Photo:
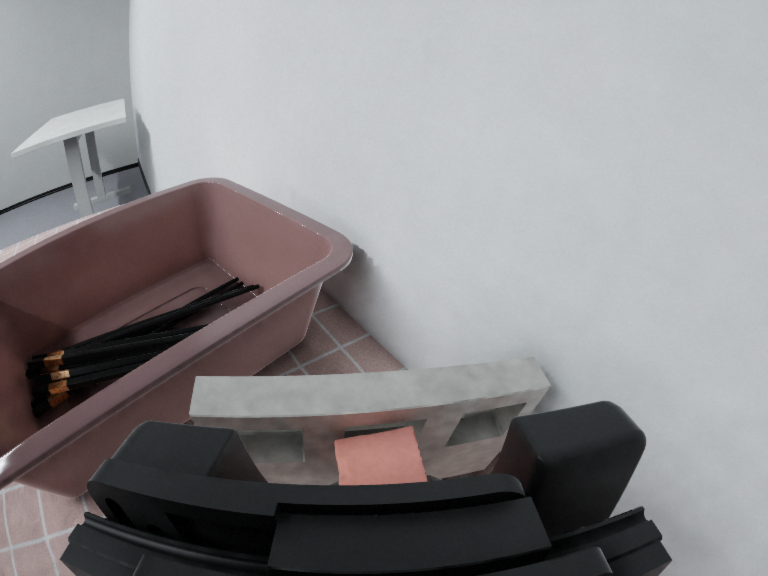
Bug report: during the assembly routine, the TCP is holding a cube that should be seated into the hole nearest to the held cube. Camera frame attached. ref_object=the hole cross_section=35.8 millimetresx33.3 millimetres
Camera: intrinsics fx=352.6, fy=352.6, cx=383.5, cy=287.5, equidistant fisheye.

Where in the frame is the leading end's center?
(376,448)
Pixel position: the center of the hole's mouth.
(382,441)
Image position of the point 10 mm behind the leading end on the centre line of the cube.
(380,467)
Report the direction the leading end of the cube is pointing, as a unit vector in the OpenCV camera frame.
[-0.17, -0.58, 0.80]
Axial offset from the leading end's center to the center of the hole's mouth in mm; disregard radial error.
3.3 mm
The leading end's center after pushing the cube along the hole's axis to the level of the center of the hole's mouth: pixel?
(375,442)
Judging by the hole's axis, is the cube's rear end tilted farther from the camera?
no
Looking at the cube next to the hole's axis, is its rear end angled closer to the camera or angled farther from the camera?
closer
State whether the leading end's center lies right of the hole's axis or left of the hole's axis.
left
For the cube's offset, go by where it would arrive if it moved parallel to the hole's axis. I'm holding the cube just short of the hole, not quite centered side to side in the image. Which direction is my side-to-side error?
Leftward.
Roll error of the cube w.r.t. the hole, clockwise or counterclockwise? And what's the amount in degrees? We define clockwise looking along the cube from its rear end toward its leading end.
13 degrees counterclockwise
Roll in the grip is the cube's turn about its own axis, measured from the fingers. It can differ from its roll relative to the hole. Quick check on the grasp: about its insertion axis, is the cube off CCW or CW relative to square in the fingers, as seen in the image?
CCW
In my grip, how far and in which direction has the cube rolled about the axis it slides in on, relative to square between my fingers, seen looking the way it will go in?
3° counterclockwise
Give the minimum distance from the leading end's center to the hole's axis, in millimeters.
3.0
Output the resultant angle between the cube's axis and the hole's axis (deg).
3
